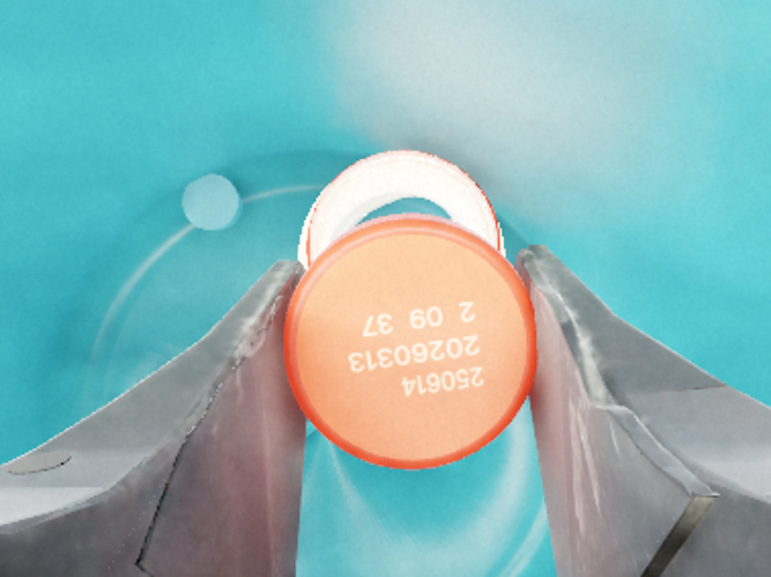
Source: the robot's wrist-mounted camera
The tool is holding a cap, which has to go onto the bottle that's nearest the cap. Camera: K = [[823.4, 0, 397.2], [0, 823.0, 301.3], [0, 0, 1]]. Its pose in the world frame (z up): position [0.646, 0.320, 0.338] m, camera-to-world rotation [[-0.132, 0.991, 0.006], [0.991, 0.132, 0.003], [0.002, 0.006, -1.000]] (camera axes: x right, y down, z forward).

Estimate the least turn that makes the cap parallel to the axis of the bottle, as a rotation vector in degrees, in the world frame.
[1, -9, 0]

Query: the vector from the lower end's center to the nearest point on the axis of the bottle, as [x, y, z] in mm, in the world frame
[-16.0, -3.0, 0.0]

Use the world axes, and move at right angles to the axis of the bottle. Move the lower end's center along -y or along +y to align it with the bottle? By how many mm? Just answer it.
3.0 mm -y

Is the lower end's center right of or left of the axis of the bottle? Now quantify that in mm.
0.9 mm right

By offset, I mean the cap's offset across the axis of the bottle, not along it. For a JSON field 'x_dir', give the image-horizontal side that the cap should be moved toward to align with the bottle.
left

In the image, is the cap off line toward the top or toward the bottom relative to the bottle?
Toward the bottom

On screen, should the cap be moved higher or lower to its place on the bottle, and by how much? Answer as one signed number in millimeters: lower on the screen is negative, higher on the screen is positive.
+16.3 mm

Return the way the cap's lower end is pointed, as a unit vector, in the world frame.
[-0.15, -0.02, -0.99]

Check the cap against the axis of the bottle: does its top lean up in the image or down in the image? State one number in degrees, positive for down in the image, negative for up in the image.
9

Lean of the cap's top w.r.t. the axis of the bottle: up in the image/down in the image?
Down

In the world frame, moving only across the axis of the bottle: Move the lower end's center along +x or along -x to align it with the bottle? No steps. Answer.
-x
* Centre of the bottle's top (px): (403, 244)
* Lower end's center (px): (410, 334)
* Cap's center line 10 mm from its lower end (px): (411, 347)
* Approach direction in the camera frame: [0.00, -0.01, 1.00]
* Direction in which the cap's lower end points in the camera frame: [0.00, -0.16, 0.99]

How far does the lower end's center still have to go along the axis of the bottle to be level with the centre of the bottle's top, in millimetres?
Can't tell exactly from nearly end-on: about 20 to 37 mm. A side view would help.
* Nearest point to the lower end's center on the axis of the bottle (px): (404, 235)
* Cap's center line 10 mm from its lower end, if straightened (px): (411, 337)
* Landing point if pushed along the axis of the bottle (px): (408, 328)
